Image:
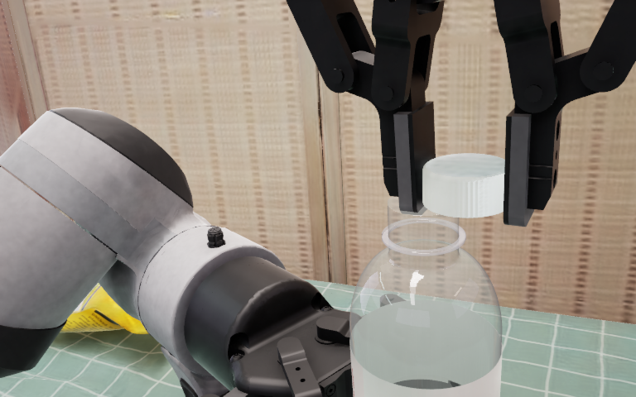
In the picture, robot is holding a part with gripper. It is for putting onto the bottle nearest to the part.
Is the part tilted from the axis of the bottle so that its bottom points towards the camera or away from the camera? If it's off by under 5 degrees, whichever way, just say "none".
none

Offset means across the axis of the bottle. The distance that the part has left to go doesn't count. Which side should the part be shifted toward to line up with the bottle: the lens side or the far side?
the far side

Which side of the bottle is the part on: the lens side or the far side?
the lens side

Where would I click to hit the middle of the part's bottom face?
[466, 202]

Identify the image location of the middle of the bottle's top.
[422, 201]

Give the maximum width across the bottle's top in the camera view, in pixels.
72 px

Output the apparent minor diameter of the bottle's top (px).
26 px

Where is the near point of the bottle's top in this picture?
[421, 215]

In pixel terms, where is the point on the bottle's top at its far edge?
[424, 189]

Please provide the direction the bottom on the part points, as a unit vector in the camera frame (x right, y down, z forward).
[0.08, 0.94, 0.34]

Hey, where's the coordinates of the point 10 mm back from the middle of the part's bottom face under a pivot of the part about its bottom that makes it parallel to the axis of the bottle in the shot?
[467, 175]

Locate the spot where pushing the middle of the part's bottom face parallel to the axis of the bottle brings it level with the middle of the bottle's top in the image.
[466, 207]
